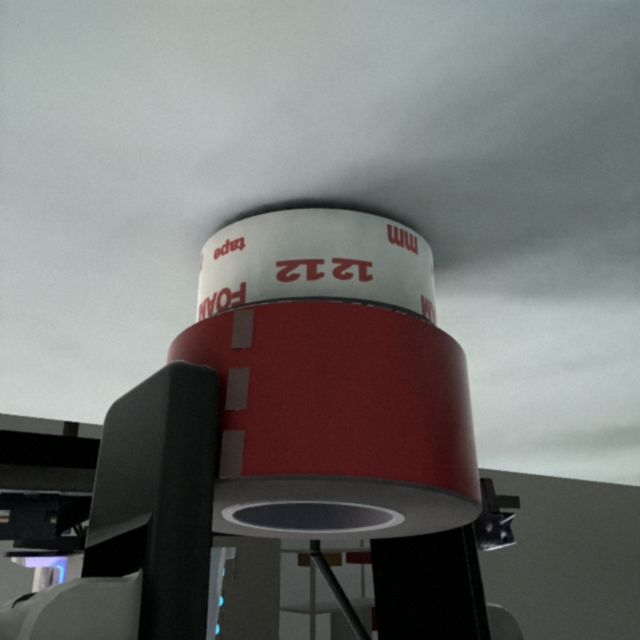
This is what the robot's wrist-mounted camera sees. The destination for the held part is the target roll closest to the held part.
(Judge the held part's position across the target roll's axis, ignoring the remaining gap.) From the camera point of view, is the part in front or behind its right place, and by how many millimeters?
In front, 5.4 mm

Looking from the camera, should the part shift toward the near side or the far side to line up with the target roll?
Far side

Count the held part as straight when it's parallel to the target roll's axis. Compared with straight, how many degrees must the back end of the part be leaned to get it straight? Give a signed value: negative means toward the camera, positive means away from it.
+8°

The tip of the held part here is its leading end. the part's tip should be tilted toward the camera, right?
yes

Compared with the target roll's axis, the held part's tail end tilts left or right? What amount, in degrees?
left, 1°

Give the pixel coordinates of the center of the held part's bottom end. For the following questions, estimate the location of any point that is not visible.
[316, 370]

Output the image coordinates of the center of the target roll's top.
[316, 340]

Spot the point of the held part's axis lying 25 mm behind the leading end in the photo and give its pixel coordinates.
[312, 514]

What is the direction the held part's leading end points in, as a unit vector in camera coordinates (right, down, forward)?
[0.02, -0.89, 0.46]

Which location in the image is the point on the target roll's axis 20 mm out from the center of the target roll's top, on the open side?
[316, 445]

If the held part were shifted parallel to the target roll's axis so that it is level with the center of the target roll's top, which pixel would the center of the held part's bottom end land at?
[316, 331]
